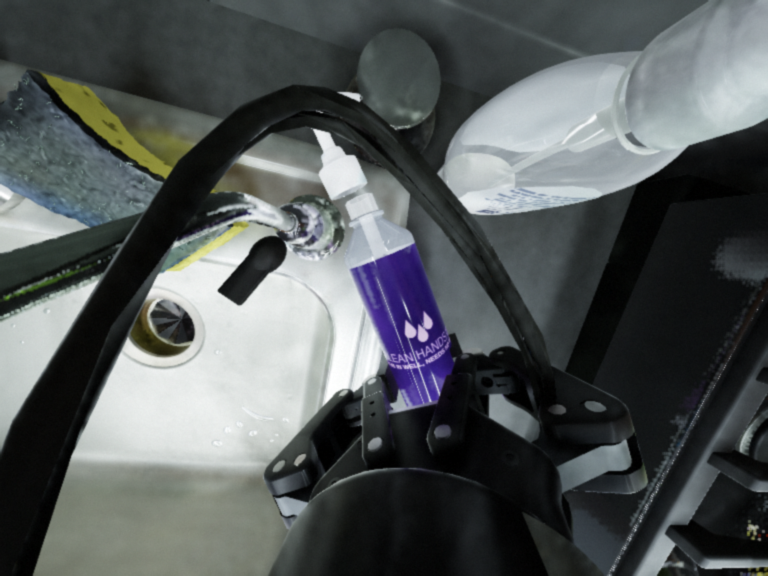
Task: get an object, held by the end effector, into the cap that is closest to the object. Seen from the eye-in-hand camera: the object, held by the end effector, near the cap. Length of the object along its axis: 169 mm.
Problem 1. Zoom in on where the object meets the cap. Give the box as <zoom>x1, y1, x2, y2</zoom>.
<zoom>280, 140, 430, 290</zoom>
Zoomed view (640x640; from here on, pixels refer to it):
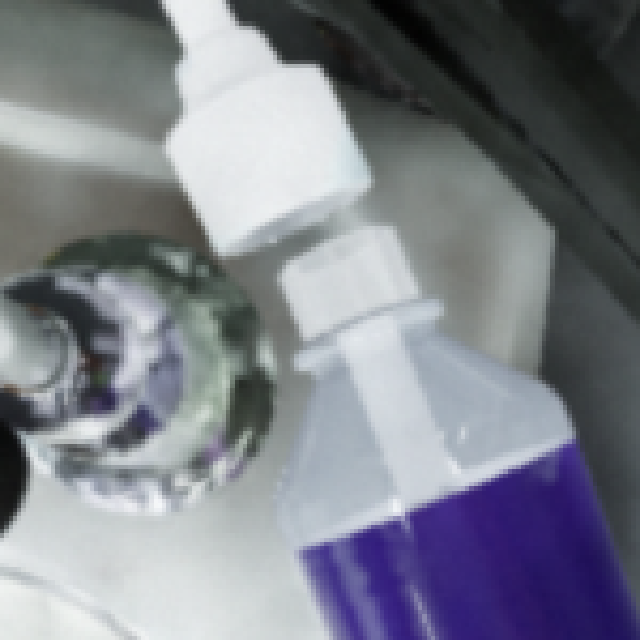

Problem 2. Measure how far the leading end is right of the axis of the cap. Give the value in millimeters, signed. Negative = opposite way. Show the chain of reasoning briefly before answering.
Leading end at [335, 253], cap at [295, 219]
Gap along the axis ≈ 5.8 mm
Pushed straight in, it lands at [317, 214]
Its miss has a component of 22.9 px right
Scale that way ≈ 6.96 px/mm
Offset = 22.9 / 6.96 = 3.3 mm
=> 3.3

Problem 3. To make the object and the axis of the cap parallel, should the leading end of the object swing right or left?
Left

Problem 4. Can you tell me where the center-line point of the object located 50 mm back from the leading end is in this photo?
[458, 564]

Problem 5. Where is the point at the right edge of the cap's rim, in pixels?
[359, 188]

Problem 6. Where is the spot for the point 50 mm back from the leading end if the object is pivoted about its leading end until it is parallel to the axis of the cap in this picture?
[472, 551]
